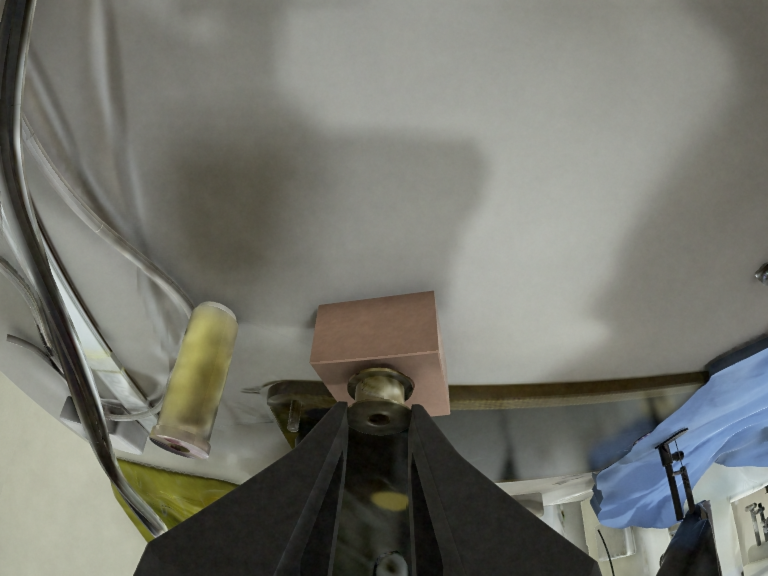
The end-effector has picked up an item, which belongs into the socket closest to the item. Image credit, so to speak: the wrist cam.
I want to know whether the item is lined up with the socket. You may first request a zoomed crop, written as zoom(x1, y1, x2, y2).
zoom(310, 300, 470, 460)
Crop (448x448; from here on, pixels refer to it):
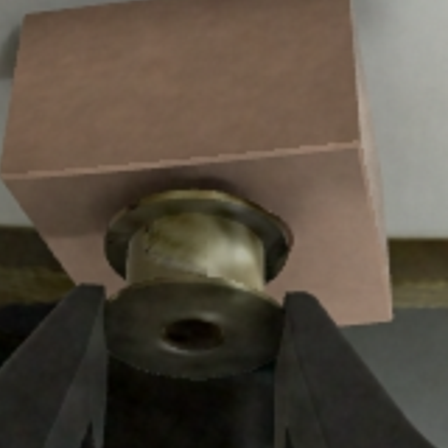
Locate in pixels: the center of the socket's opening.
(200,242)
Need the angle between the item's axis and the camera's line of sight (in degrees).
55 degrees
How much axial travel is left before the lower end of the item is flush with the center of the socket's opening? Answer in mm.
5.3 mm
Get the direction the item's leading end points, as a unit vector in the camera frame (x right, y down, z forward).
[0.02, -0.65, 0.76]
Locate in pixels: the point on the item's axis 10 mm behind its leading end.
(193,322)
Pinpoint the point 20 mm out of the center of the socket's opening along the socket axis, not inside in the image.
(195,397)
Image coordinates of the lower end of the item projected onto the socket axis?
(199,281)
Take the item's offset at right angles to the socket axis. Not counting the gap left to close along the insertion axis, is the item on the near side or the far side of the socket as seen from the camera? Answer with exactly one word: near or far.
near
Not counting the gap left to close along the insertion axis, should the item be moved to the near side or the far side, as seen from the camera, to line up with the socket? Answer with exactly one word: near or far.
far
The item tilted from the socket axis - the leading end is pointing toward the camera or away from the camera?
away
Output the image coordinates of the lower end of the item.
(196,245)
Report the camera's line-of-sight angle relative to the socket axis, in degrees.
62 degrees
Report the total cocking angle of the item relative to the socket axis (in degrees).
7 degrees
